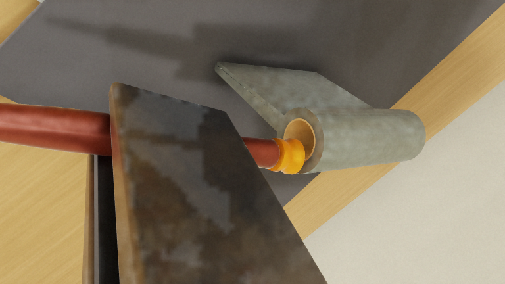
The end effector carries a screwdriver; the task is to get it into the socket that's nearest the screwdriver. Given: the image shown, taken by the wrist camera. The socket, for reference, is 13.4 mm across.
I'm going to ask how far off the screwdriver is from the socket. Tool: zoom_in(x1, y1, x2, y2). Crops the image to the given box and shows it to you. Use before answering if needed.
zoom_in(200, 60, 340, 200)
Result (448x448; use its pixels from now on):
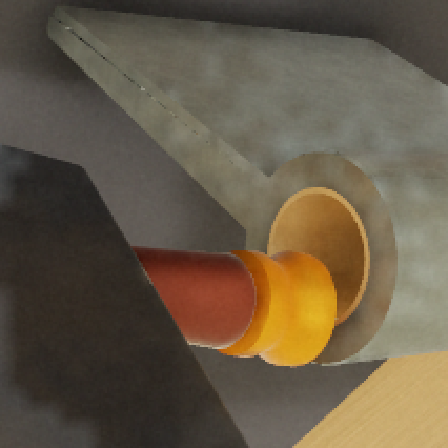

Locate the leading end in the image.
[300, 309]

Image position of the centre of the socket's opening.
[316, 258]

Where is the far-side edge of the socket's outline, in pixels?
[271, 262]

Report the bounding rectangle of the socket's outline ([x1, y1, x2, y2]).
[271, 193, 364, 323]

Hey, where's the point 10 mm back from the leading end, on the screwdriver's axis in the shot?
[225, 301]

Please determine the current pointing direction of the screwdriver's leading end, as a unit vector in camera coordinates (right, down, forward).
[0.79, 0.11, 0.60]

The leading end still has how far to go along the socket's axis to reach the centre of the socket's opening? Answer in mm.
2.3 mm

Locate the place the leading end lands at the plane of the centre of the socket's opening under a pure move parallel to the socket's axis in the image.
[315, 308]

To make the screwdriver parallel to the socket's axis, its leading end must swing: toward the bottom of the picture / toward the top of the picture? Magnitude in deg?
up, 8°

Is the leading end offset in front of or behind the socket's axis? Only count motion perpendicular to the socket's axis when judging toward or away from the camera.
behind

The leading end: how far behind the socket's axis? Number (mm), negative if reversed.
0.6

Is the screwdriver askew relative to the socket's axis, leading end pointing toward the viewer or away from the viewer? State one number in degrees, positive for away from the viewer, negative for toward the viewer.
-1

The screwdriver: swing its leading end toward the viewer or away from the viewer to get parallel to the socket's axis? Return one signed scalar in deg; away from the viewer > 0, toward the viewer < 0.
1
